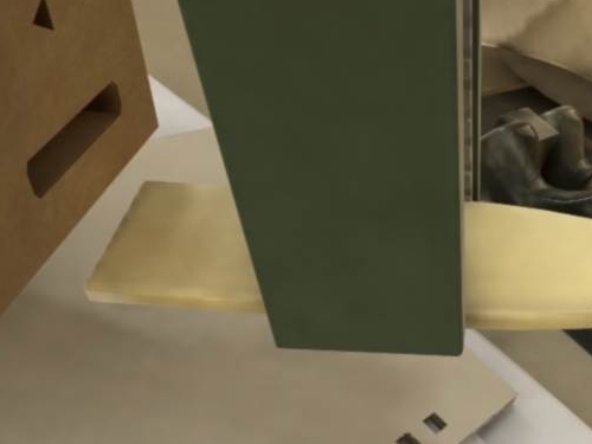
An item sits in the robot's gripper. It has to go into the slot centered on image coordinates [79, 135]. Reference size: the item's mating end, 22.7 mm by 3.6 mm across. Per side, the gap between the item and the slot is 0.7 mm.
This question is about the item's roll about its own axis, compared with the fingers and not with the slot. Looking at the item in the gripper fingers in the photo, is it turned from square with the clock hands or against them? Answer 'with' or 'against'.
against
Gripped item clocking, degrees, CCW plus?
+9°
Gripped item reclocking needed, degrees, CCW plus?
-9°
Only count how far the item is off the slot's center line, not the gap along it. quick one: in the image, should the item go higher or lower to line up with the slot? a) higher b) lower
a
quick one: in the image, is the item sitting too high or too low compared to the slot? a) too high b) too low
b
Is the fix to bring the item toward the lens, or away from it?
Toward the lens, 9.8 mm.
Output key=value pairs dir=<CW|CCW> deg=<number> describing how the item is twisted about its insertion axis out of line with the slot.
dir=CCW deg=9
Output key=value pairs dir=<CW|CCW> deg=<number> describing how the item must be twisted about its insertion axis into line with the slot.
dir=CW deg=9
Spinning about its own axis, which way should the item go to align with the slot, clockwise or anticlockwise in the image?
It should go clockwise.
